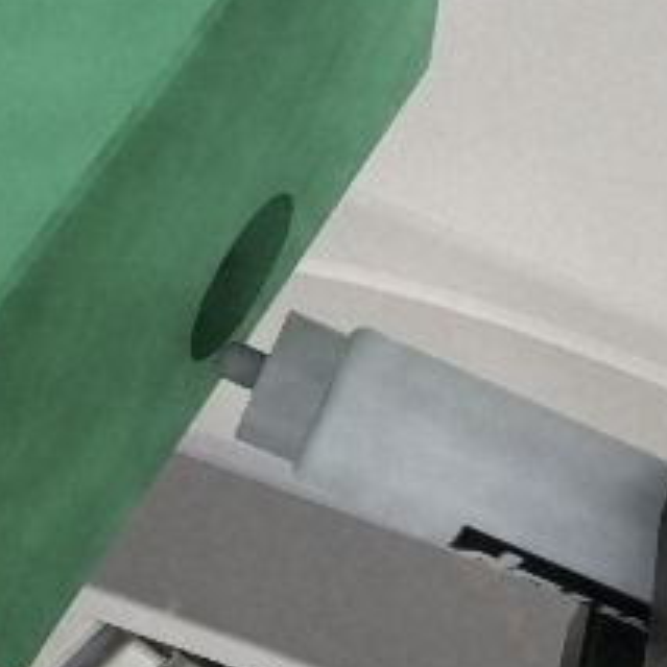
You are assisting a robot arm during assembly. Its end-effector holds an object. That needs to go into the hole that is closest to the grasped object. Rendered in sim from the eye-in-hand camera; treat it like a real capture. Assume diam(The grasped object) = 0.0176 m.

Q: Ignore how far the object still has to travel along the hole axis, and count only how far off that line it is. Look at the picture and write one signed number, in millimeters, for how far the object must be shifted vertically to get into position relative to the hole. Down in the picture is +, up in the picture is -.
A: -8.3 mm
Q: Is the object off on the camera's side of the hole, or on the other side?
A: the camera's side
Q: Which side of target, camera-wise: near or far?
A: Near.
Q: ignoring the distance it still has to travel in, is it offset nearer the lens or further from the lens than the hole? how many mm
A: nearer the lens, 8.0 mm
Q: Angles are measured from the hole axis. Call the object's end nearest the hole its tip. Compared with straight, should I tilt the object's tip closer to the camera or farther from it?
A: Farther from the camera.
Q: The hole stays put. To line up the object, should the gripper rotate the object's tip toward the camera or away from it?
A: Rotate the tip 10.6° away from the camera.
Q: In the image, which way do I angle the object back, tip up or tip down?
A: Tip up
